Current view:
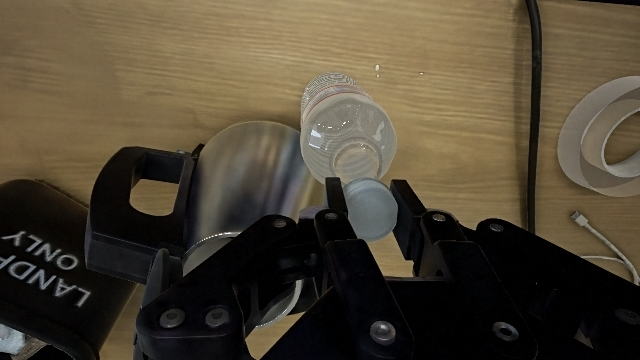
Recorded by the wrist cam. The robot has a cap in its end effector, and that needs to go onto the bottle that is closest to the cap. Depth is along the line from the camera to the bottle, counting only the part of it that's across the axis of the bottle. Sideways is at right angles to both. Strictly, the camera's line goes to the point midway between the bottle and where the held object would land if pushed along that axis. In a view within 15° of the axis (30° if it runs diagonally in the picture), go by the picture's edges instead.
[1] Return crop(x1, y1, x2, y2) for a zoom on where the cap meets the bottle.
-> crop(300, 120, 430, 250)
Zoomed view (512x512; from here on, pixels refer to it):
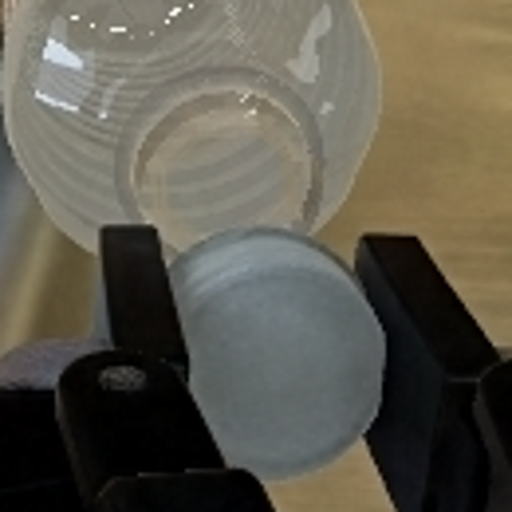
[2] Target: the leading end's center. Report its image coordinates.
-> x=254, y=342
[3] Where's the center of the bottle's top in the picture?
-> x=230, y=197
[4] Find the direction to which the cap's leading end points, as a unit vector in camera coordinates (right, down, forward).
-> [-0.05, -0.25, 0.97]
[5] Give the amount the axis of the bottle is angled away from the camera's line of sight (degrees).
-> 23°
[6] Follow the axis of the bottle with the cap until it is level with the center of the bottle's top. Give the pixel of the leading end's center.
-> x=221, y=247
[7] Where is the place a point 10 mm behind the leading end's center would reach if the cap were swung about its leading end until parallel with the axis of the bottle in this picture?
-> x=269, y=382
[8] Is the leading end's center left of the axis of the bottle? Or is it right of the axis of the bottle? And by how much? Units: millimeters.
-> Left, 3.6 mm
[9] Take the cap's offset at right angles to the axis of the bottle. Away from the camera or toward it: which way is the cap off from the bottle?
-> away
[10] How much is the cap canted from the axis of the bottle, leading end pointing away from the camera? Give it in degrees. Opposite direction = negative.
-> 8
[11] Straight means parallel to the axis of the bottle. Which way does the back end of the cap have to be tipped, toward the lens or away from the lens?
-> Away from the lens
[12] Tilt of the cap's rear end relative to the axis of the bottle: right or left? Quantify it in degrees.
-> Right, 4°
